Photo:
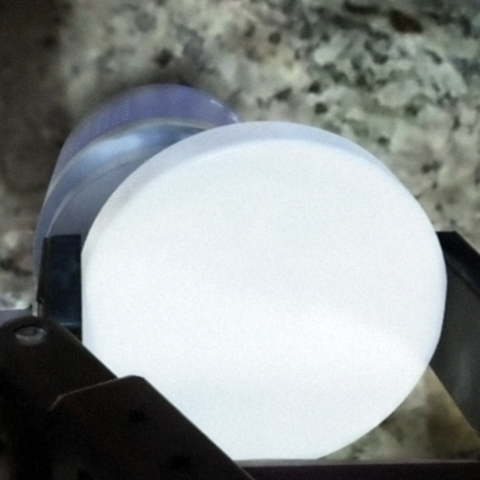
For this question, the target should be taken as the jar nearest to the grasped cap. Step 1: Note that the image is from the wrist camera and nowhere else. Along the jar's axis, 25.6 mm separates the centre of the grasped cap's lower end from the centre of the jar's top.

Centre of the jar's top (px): [169, 284]
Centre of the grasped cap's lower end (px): [249, 292]
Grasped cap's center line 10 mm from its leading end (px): [259, 316]
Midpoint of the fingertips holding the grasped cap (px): [239, 270]
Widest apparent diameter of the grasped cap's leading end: 356 px
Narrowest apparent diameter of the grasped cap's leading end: 313 px
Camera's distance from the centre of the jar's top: 18.8 cm
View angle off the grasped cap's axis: 27°
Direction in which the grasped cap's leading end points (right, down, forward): [0.02, -0.38, 0.93]
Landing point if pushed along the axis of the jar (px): [233, 246]
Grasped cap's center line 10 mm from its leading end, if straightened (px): [258, 314]
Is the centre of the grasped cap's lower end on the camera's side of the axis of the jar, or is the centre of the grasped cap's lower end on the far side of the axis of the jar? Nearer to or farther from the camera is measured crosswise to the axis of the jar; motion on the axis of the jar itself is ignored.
Camera's side
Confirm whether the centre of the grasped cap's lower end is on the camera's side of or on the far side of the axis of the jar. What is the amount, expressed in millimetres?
Camera's side, 5.1 mm
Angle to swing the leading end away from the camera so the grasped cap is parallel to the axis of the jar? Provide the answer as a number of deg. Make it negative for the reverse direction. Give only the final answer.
+3
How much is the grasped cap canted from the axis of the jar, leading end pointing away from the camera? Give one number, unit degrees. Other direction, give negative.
-3
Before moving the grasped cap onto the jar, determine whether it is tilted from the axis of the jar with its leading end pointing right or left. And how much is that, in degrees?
Left, 1°
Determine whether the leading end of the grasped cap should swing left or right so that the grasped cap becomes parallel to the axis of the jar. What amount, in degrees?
Right, 1°
